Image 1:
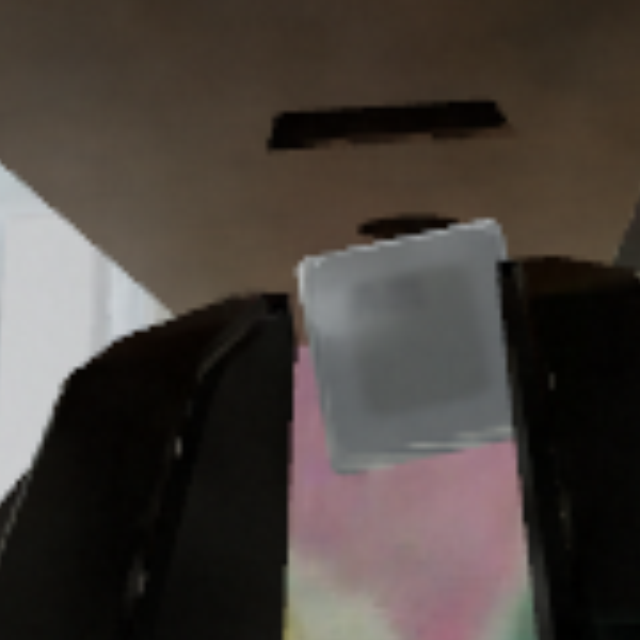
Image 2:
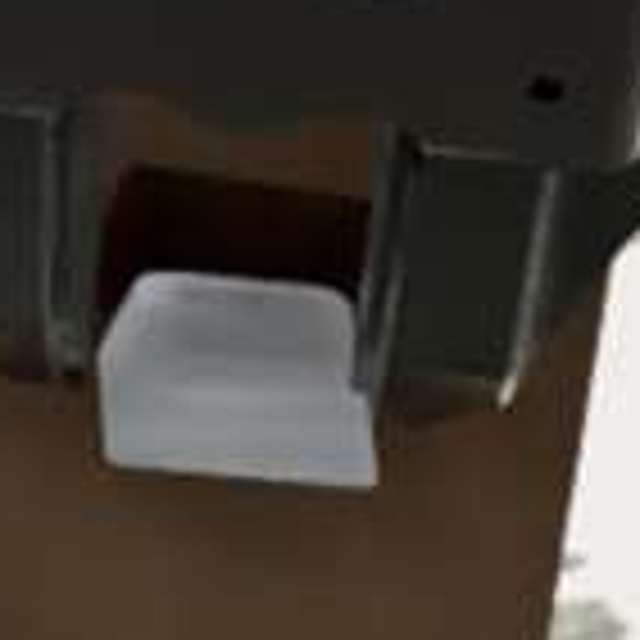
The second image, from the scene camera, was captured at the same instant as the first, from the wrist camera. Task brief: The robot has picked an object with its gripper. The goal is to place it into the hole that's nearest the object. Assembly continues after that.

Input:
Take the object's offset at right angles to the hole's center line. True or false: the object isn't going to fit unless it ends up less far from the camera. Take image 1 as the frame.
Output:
True

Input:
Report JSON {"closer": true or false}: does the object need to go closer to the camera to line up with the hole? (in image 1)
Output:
{"closer": true}

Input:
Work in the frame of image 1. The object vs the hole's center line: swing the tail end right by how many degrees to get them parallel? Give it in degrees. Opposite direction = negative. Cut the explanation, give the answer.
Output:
-8.6

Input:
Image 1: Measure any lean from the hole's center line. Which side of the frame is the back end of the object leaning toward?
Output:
Right
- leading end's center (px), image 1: [395, 233]
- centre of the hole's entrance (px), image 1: [388, 125]
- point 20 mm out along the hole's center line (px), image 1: [400, 392]
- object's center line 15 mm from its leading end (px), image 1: [435, 437]
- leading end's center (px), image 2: [234, 314]
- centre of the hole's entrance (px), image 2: [244, 259]
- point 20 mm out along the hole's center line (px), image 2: [217, 372]
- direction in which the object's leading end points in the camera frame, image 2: [-0.11, -0.45, 0.89]
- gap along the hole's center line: 8 mm
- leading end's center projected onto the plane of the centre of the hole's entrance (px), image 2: [244, 269]
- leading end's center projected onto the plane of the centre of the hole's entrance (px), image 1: [390, 127]
